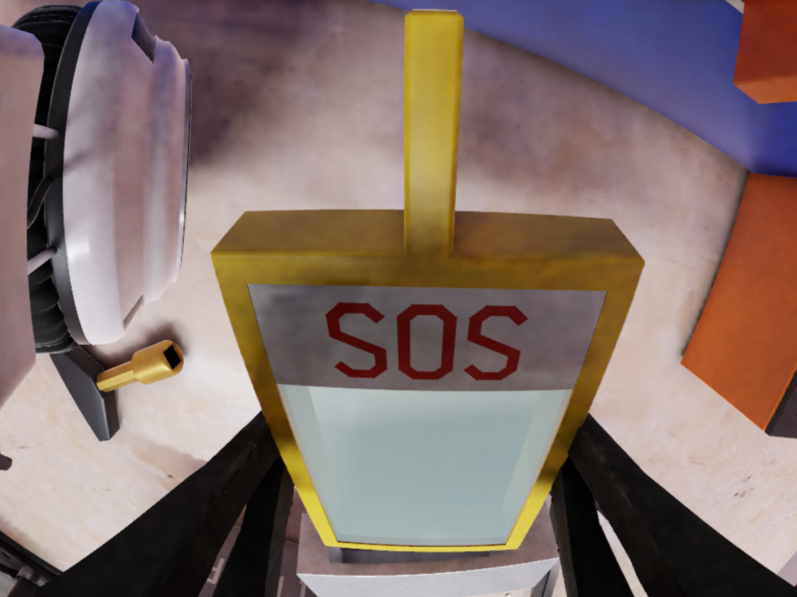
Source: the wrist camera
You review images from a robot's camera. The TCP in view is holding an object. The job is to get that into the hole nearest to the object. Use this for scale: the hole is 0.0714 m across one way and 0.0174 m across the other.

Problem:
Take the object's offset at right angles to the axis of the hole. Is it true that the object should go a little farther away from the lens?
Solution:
Yes
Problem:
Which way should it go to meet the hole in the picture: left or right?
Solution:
Left
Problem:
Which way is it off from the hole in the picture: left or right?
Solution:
Right
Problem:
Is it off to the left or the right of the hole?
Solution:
right
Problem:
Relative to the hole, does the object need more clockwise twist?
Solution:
No.
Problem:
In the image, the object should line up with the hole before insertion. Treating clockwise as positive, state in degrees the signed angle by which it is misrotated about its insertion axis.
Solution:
+4.4°
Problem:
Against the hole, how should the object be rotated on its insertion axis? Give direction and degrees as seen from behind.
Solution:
Anticlockwise 4.4°
